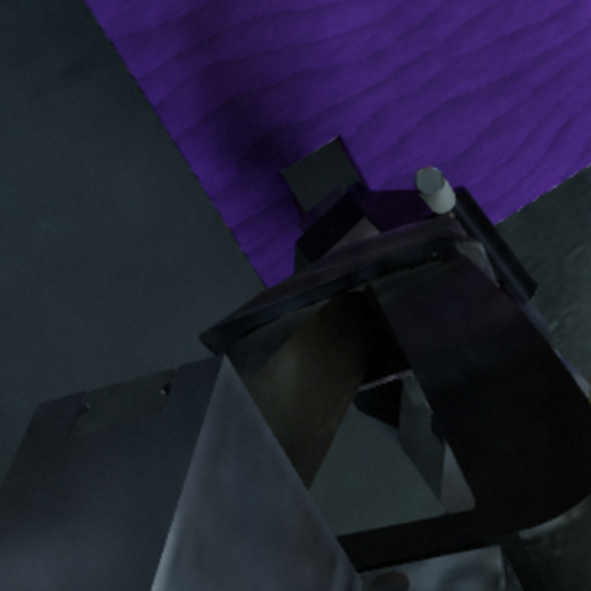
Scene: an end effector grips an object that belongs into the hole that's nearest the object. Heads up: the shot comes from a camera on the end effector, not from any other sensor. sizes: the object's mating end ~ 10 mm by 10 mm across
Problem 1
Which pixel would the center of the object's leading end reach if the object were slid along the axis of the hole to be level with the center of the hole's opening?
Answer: (327, 212)
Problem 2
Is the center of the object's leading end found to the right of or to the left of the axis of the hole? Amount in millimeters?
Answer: right, 0.2 mm
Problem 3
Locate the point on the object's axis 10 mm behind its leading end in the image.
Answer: (347, 237)
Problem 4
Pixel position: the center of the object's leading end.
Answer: (330, 216)
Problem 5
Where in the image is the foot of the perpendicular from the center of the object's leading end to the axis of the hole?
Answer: (329, 186)
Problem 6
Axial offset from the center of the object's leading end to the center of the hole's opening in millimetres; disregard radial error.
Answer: 1.9 mm
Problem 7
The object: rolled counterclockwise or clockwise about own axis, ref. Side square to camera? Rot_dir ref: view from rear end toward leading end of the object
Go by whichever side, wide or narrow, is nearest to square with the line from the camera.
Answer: counterclockwise
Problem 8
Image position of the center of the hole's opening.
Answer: (326, 182)
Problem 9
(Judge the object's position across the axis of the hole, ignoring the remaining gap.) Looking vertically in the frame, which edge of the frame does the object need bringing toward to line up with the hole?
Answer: The top edge
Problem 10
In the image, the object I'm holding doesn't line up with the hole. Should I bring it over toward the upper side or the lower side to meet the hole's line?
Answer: upper
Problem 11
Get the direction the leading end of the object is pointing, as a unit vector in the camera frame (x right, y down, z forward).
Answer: [-0.27, -0.35, 0.90]
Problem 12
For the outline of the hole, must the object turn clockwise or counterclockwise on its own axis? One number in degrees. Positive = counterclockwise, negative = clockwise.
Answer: -13
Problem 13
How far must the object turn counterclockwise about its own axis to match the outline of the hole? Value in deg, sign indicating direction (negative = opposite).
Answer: -13
